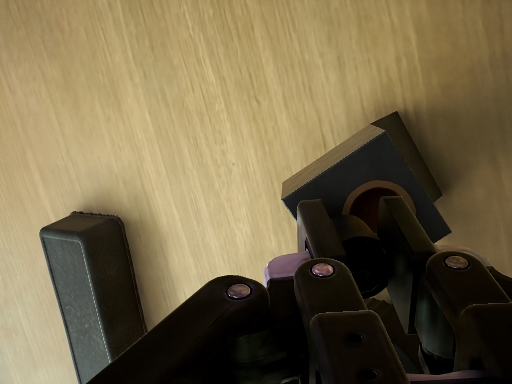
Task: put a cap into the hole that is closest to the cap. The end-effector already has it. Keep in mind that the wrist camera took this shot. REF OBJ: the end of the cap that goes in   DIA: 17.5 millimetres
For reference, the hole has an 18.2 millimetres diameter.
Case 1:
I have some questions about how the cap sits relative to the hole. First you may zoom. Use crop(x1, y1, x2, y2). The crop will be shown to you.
crop(270, 160, 470, 360)
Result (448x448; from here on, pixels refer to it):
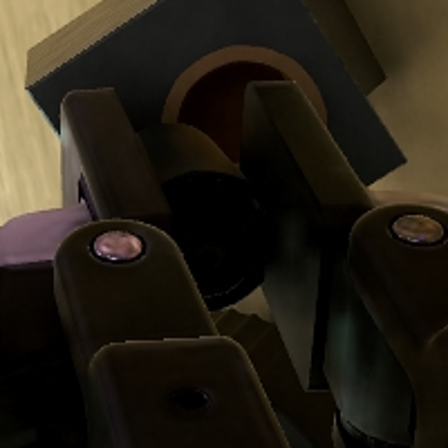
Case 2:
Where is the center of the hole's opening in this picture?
(243,126)
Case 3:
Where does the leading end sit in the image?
(167,176)
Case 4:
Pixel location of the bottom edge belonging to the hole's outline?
(241,191)
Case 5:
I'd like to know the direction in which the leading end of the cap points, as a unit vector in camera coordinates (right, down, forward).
[-0.04, -0.28, 0.96]
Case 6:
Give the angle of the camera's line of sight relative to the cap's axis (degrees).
23°
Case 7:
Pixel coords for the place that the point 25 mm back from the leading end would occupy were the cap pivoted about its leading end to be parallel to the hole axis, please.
(186,227)
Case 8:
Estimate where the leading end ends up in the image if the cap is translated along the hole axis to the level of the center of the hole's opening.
(164,169)
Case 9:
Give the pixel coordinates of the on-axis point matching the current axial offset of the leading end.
(247,131)
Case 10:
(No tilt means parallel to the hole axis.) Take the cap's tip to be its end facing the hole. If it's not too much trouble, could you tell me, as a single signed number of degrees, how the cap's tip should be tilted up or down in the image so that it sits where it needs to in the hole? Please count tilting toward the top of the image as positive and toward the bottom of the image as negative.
-7°
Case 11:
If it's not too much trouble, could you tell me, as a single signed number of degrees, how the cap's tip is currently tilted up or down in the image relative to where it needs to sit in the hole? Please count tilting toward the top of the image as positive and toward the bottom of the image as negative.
+7°
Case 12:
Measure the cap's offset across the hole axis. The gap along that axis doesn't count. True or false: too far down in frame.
True
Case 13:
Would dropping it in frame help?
No
